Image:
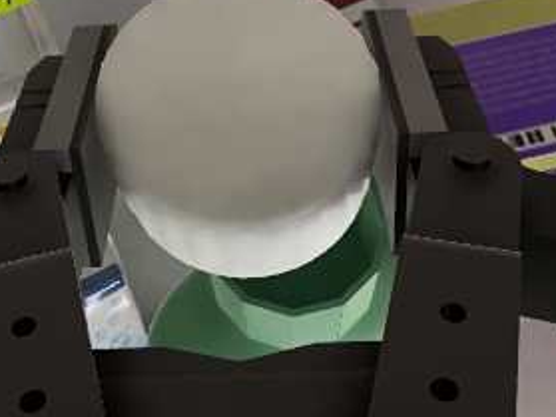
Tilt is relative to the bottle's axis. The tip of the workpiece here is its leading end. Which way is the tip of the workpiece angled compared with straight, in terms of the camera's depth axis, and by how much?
Away from the camera, 7°
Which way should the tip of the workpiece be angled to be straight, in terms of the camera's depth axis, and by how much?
Toward the camera, 7°
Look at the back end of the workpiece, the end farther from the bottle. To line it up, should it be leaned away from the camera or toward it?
Away
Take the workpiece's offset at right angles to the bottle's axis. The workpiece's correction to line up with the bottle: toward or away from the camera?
Toward
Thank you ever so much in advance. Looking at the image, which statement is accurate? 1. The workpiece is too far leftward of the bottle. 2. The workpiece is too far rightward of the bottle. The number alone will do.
1
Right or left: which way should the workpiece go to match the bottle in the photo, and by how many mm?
Right, 8.5 mm
